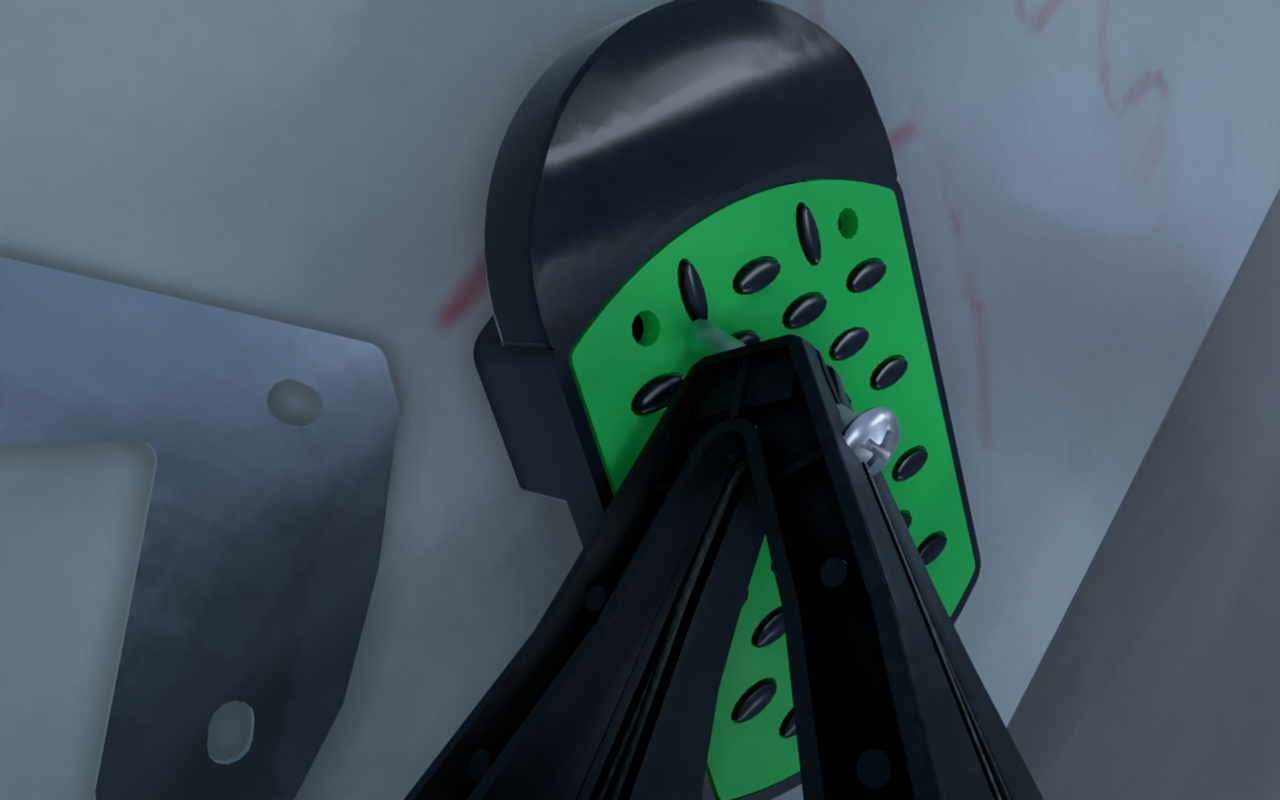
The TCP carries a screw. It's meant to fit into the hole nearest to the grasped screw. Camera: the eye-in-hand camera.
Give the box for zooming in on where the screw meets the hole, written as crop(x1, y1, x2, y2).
crop(550, 250, 730, 430)
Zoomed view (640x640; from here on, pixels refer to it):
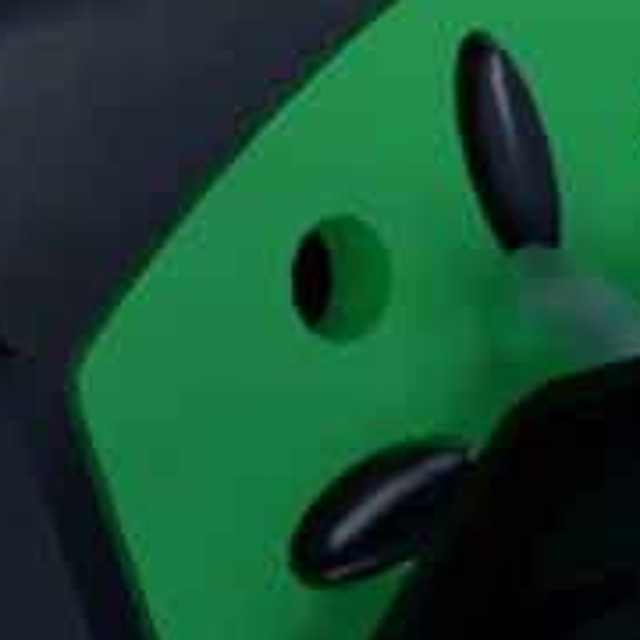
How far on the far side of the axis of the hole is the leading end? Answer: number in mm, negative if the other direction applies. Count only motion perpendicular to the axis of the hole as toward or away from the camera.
6
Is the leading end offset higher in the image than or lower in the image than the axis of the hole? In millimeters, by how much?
0 mm
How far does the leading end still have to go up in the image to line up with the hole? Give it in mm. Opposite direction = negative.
0
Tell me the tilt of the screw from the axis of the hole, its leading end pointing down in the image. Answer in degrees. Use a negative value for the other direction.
-20
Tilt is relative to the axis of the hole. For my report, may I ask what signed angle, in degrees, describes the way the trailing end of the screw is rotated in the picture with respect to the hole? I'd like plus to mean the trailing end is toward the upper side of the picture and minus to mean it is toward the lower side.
-20°
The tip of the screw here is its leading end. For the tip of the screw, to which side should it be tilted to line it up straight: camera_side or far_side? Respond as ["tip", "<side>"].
["tip", "camera_side"]
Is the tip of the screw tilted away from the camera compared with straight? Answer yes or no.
yes
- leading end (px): (523, 297)
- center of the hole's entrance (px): (342, 280)
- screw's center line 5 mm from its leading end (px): (610, 353)
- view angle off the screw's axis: 43°
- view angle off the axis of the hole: 38°
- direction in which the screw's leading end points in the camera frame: [-0.53, -0.42, 0.74]
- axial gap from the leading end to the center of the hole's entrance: 3 mm
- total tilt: 21°
